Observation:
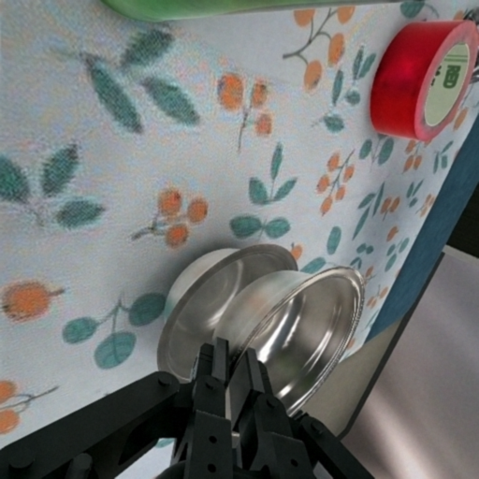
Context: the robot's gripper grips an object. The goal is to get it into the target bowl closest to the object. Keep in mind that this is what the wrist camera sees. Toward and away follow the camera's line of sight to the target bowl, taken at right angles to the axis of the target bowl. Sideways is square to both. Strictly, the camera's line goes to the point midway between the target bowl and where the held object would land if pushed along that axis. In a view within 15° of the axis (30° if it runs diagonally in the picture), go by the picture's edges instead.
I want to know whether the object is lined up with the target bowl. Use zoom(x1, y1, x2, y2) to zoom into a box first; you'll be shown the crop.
zoom(140, 150, 420, 430)
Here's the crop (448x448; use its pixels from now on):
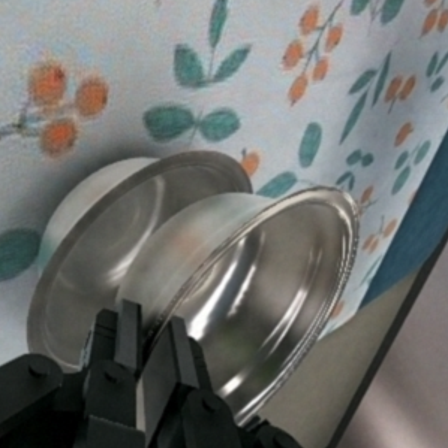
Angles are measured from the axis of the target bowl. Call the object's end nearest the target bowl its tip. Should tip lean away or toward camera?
toward
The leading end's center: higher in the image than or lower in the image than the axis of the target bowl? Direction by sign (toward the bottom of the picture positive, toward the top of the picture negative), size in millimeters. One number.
-9.6
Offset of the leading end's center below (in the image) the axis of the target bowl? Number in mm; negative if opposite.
-9.6
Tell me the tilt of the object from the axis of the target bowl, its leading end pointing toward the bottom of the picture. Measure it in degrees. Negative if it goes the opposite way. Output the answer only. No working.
1
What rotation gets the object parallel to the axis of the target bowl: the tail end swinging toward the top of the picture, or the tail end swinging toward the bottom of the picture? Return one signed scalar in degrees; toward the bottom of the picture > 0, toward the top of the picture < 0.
1
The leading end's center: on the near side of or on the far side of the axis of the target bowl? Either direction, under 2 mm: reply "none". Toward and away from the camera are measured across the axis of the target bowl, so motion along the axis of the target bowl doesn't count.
near side
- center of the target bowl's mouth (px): (156, 272)
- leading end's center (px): (182, 269)
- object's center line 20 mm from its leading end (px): (212, 296)
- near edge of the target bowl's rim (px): (97, 217)
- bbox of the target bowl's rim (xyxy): [44, 164, 243, 370]
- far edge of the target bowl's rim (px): (196, 310)
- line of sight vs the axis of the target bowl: 58 deg
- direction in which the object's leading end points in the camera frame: [-0.61, -0.41, 0.68]
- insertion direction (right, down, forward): [-0.61, -0.44, 0.66]
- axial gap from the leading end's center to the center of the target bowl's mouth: 13.9 mm
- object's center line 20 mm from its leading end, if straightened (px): (212, 297)
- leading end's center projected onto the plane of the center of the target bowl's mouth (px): (164, 251)
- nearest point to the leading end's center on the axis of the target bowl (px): (174, 290)
